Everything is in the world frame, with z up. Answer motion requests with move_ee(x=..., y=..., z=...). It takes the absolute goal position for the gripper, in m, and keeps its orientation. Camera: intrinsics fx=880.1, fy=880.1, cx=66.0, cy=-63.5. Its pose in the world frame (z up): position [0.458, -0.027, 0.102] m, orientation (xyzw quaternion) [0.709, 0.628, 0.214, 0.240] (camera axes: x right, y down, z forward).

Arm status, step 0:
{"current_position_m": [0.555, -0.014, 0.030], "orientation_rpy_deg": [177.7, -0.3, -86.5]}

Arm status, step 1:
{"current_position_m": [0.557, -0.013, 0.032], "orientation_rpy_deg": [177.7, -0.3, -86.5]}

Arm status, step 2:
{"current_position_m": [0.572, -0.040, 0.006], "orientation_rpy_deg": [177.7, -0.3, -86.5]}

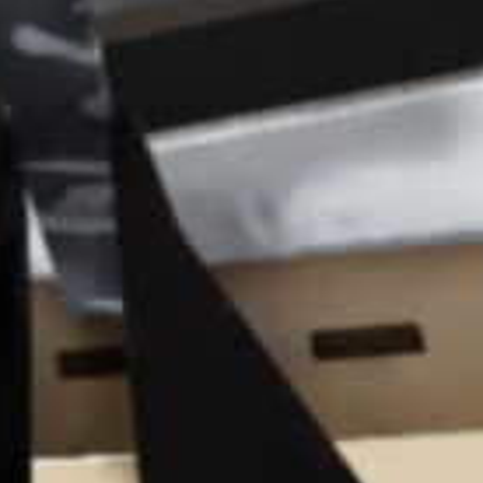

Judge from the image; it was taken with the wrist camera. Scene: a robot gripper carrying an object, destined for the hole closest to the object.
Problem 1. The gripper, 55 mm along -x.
move_ee(x=0.517, y=-0.040, z=0.006)
